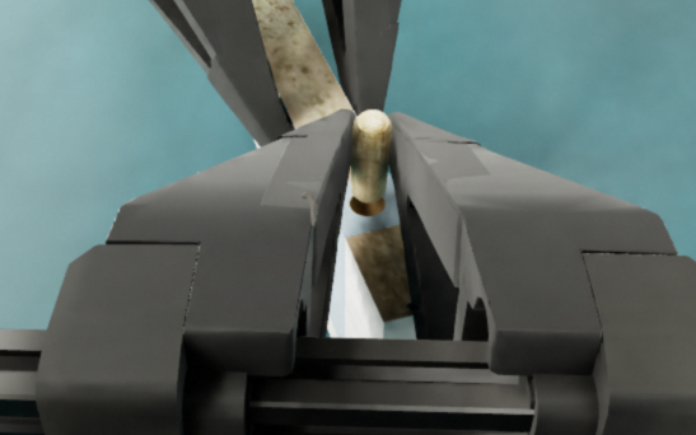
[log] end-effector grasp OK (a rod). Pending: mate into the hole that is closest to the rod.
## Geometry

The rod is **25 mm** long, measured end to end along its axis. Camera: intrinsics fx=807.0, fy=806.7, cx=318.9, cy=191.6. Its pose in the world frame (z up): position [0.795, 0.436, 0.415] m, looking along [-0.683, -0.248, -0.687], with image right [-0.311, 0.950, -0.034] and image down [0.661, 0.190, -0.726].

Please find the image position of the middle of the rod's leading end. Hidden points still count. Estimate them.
(368,191)
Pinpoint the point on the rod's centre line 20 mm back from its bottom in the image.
(372,136)
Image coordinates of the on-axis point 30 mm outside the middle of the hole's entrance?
(368,96)
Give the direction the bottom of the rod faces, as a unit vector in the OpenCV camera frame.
[0.01, 0.57, 0.82]
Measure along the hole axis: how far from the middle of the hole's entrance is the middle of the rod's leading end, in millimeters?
1.8 mm
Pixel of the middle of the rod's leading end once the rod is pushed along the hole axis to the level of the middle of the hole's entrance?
(368,197)
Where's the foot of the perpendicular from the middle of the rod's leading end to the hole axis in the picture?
(367,197)
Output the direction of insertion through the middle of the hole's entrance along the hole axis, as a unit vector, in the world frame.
[0.00, 0.00, -1.00]
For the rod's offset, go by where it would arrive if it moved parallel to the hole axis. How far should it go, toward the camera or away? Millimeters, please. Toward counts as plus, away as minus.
+2.1 mm
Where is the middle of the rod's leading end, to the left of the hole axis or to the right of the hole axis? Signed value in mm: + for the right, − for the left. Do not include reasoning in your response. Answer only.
0.1
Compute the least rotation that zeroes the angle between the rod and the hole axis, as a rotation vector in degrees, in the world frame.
[5, -11, 0]
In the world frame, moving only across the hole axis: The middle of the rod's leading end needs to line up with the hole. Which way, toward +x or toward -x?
+x
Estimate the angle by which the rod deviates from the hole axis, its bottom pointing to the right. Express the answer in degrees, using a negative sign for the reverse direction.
-2
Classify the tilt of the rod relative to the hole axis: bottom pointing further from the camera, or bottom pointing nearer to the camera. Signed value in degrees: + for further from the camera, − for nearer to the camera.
12
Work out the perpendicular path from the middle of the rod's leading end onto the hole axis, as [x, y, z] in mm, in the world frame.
[2.1, 0.4, 0.0]
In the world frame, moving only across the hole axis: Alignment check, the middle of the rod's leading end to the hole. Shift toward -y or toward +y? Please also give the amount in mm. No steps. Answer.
+y, 0.4 mm
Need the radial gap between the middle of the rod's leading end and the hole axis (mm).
2.1 mm
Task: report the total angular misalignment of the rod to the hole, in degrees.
12 degrees
